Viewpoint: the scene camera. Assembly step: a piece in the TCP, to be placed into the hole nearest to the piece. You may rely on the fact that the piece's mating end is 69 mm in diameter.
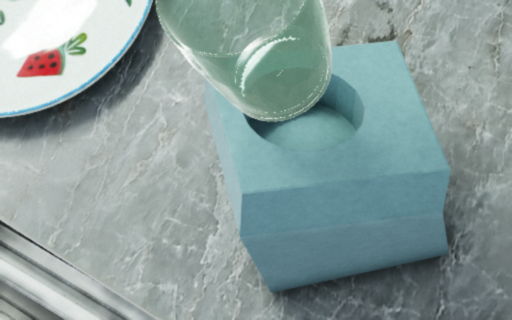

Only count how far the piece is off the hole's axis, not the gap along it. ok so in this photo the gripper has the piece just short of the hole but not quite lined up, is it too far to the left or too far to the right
too far to the left
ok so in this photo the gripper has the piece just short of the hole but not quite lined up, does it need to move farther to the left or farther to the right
farther to the right
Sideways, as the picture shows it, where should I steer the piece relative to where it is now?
Further right
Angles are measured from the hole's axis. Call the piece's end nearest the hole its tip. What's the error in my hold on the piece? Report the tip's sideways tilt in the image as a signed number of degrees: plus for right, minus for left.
17°
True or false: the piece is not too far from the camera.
True
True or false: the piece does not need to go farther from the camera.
False
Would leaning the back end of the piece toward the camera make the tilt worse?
Yes
